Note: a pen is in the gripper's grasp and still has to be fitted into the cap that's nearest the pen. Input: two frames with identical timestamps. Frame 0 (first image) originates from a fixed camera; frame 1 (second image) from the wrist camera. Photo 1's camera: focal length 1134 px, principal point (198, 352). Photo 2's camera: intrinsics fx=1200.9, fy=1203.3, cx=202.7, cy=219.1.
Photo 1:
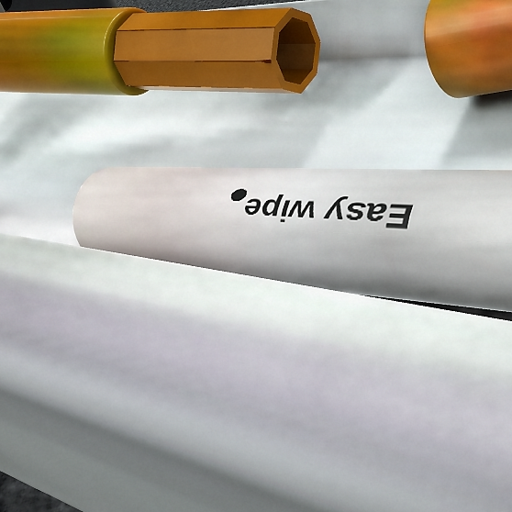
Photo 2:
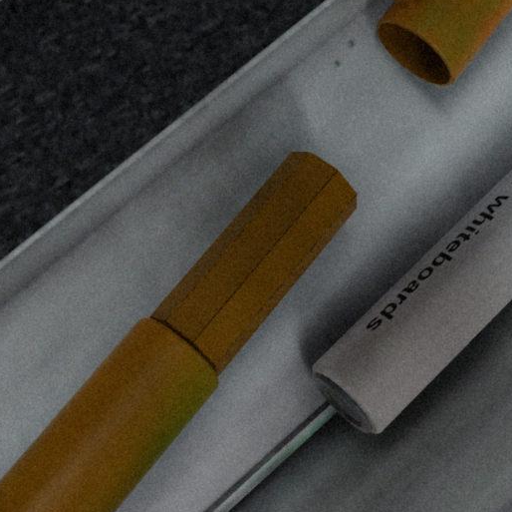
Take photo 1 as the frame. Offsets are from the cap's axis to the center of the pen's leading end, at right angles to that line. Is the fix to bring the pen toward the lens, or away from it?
Away from the lens, 2 mm.

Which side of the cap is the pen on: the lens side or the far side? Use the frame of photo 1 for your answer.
the lens side

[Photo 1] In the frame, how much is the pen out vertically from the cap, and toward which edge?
3 mm, toward the top edge

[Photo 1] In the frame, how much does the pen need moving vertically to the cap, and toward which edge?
3 mm, toward the bottom edge

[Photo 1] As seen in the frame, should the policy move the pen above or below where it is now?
Below

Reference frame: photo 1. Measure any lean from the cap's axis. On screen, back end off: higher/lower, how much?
Higher, 9°

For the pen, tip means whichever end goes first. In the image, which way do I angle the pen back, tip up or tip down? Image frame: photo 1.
Tip up

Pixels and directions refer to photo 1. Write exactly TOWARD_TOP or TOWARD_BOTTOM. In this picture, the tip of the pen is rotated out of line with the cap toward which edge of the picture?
TOWARD_BOTTOM
